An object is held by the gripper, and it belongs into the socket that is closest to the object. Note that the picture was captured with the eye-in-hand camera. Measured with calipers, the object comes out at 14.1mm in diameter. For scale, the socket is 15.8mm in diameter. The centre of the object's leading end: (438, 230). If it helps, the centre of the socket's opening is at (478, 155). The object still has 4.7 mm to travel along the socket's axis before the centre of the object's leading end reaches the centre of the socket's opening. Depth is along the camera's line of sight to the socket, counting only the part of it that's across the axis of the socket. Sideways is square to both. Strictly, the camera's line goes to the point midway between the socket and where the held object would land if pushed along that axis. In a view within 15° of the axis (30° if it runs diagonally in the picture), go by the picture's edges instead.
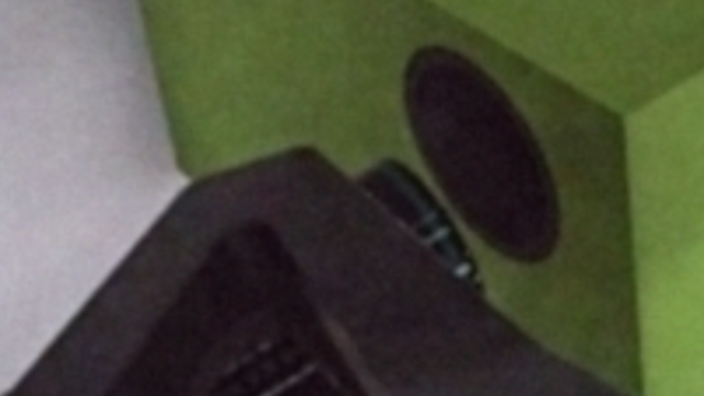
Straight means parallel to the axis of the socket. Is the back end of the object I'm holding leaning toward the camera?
No.
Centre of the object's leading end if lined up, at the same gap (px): (431, 182)
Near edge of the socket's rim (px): (519, 128)
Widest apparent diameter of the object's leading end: 183 px
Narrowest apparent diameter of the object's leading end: 43 px
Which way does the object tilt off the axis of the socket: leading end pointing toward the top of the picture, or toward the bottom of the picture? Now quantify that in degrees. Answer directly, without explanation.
Up, 1.3°
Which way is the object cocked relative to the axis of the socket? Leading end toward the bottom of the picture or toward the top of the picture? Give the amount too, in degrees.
Up, 1.3°
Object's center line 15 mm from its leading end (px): (275, 333)
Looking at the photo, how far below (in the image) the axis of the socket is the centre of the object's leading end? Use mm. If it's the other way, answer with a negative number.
3.4
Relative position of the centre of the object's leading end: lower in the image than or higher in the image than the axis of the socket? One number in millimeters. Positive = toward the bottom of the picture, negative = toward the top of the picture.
3.4
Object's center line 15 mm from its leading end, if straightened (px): (281, 325)
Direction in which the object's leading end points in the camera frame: [0.84, -0.48, 0.24]
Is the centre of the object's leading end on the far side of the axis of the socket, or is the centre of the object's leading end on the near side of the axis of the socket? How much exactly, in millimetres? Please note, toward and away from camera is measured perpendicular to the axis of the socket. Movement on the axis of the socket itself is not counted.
Far side, 3.4 mm
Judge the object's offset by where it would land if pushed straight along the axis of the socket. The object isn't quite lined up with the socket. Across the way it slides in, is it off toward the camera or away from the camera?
away
